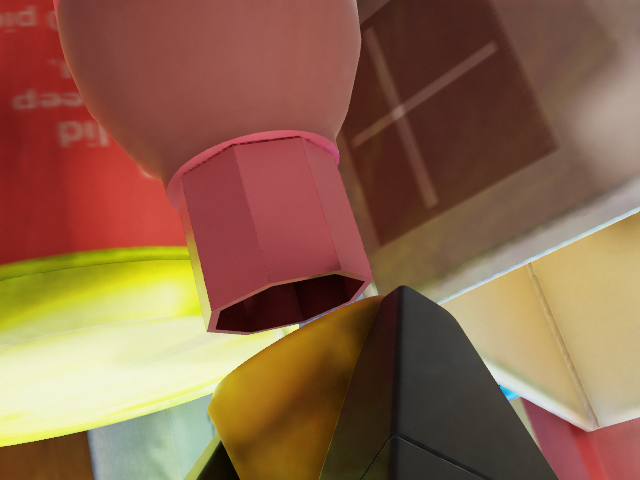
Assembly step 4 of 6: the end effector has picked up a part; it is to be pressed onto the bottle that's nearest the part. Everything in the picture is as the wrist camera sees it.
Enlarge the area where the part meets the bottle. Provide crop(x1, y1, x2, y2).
crop(80, 160, 400, 480)
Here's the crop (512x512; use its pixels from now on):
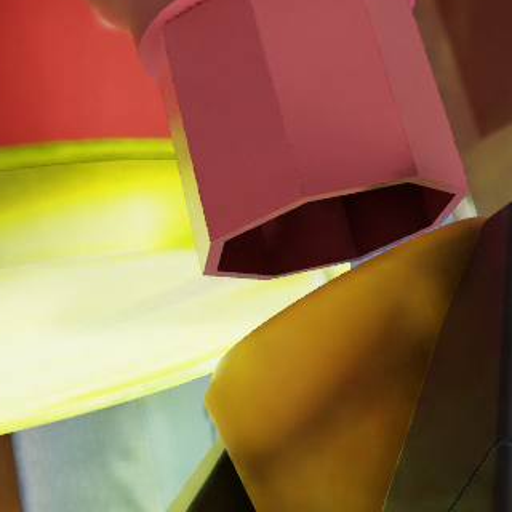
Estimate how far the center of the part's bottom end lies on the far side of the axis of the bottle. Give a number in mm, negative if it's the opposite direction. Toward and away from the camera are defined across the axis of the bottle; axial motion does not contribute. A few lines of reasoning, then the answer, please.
Leading end at x=356, y=297, bottle at x=335, y=233
Gap along the axis ≈ 7.7 mm
Pushed straight on, it lands at x=336, y=222
Its miss has a component of 9.8 px to the near side
Scale that way ≈ 2.68 px/mm
Offset = 9.8 / 2.68 = 3.7 mm
So: -3.7
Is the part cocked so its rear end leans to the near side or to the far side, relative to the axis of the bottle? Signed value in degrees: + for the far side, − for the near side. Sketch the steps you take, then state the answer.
If it were straight, the part would be seen about 78° from end-on
It's seen about 81° from end-on
Its rear end leans 81 - 78 = 3° to the far side, so its leading end points to the near side
So: 3
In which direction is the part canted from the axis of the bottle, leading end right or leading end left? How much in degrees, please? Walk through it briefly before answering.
Leading end at x=356, y=297
10 mm back along its center line: x=407, y=390
If it were straight, that would be at x=384, y=399
The difference has a component of 24.0 px right
At about 10.72 px/mm, that's 24.0 / 10.72 = 2.2 mm
Its rear end leans asin(2.2 / 10) = 13° that way, so its leading end points left
So: left, 13 degrees
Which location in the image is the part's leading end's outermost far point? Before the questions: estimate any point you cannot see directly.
x=361, y=320
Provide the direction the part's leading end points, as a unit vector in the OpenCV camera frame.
[-0.48, -0.83, 0.28]
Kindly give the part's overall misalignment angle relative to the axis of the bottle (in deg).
13 degrees
